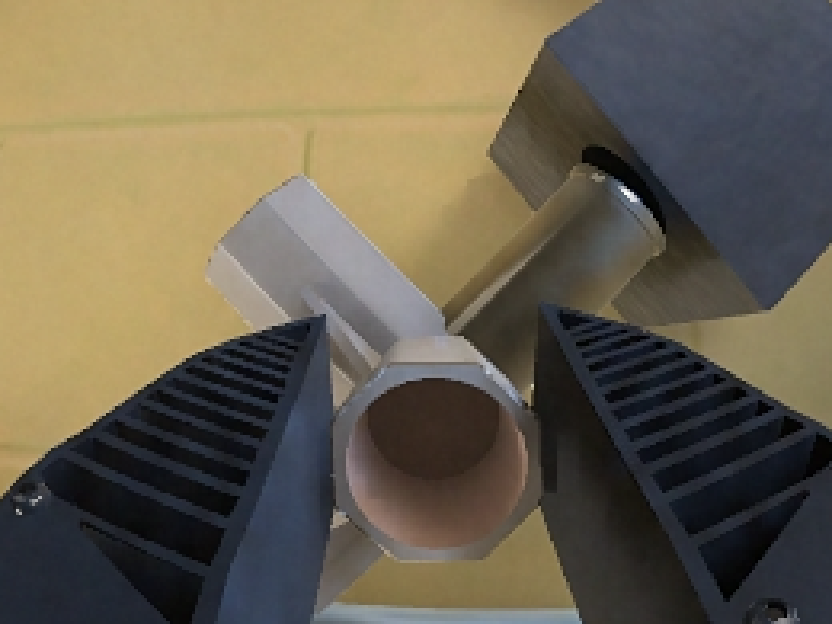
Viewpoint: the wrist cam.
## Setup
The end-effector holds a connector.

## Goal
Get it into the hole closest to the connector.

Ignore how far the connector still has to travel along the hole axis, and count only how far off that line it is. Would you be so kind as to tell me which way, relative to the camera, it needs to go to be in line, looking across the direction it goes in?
Away from the camera
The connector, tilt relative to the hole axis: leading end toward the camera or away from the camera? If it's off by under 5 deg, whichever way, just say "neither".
toward
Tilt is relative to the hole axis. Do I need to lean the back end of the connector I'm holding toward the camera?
Yes.
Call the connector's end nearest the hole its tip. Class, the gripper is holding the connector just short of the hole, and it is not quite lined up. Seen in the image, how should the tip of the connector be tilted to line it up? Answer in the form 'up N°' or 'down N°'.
down 6°
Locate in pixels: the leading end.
(630, 196)
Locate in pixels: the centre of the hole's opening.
(622, 193)
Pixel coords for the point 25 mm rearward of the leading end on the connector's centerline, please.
(538, 292)
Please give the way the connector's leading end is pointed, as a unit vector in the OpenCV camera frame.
[0.69, -0.70, 0.18]
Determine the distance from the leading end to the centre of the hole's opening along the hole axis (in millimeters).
2.7 mm
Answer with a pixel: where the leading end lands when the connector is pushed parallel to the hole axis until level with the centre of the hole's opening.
(639, 187)
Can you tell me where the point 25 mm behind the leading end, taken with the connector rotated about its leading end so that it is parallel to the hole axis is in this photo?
(531, 280)
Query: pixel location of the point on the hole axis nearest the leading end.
(612, 201)
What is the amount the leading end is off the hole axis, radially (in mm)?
8.5 mm
